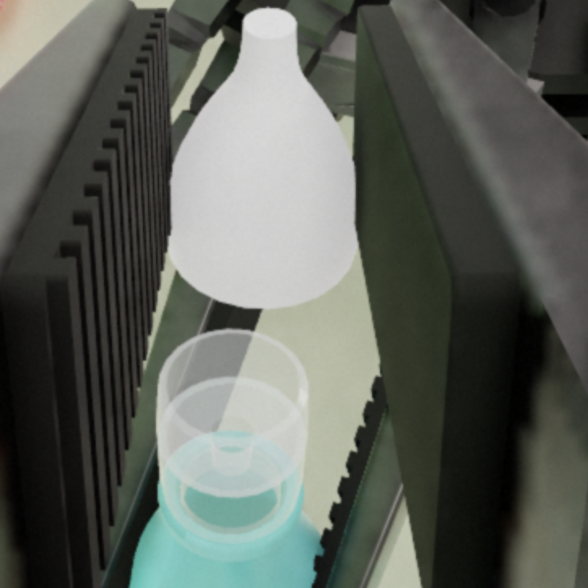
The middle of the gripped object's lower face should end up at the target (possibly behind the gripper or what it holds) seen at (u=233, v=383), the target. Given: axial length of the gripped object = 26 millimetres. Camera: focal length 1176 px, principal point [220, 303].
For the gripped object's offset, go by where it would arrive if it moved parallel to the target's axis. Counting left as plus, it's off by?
-2.9 mm
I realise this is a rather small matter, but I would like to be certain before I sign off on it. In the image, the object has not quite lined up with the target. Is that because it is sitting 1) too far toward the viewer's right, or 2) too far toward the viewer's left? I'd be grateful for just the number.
1
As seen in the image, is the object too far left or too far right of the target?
Too far right
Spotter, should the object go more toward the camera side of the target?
No
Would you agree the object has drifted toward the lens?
Yes
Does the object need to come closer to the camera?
No.
